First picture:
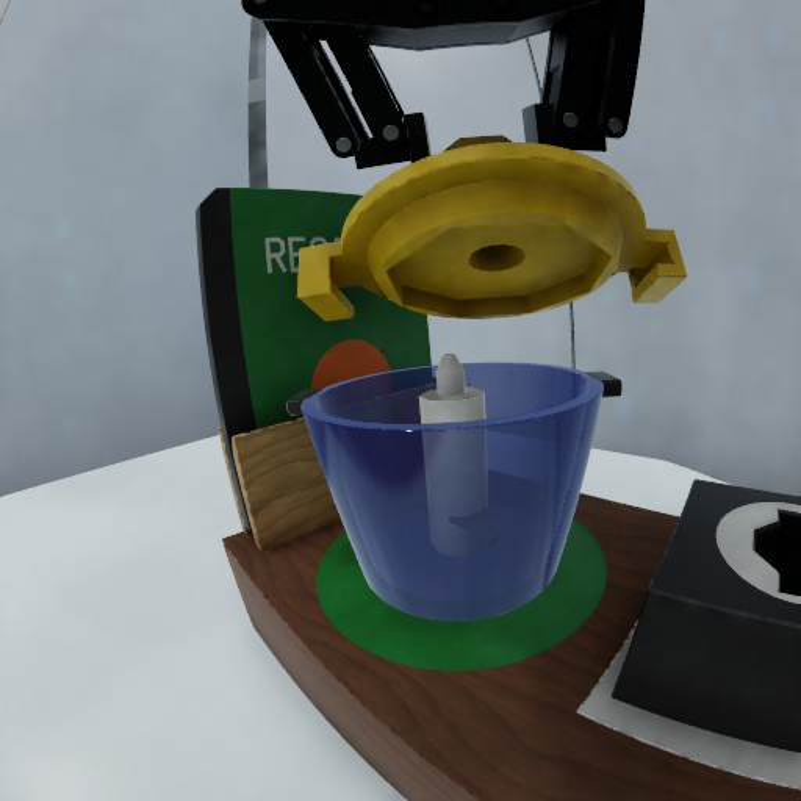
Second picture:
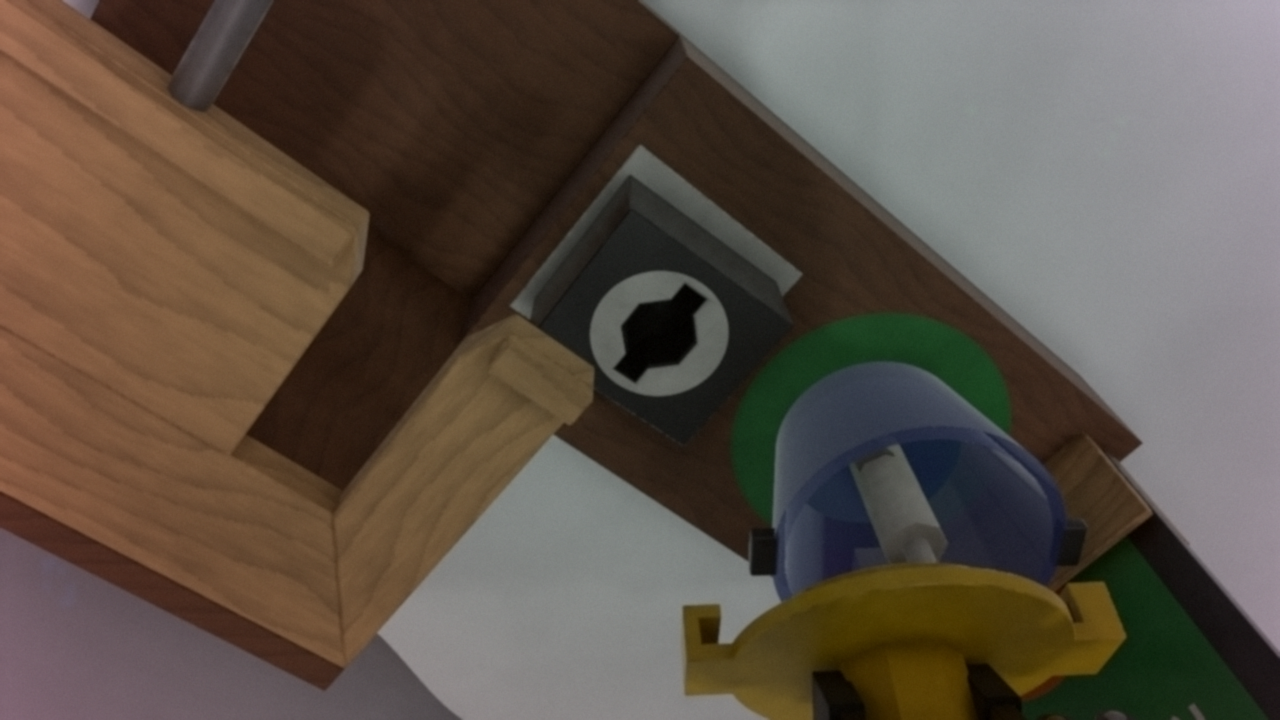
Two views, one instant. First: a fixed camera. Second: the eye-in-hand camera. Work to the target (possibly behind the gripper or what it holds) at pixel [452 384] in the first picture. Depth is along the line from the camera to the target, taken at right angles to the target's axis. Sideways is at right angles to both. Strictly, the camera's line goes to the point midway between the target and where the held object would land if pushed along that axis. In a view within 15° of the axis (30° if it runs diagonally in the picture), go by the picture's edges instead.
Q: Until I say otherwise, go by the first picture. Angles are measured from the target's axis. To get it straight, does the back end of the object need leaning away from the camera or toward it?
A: Toward the camera
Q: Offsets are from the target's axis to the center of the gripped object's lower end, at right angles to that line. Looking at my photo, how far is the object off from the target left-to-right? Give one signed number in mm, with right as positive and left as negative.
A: +12.5 mm
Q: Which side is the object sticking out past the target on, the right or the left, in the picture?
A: right
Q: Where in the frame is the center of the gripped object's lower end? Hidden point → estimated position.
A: (501, 293)
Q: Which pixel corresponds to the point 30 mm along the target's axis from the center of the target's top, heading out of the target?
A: (440, 250)
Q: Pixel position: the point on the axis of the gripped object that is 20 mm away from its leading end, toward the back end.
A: (490, 217)
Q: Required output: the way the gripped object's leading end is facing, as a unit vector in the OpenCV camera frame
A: [0.04, 0.99, -0.14]
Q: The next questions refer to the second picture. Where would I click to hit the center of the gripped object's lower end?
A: (885, 612)
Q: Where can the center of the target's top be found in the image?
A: (917, 552)
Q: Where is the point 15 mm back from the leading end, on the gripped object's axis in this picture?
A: (900, 681)
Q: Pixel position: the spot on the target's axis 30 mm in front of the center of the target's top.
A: (960, 647)
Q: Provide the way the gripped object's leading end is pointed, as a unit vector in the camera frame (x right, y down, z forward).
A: [-0.03, -0.74, 0.67]
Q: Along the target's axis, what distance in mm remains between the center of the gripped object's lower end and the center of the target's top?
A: 19.5 mm
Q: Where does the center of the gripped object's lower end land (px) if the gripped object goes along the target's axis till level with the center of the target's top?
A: (863, 553)
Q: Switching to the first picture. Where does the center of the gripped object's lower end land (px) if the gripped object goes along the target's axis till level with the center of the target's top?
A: (507, 381)
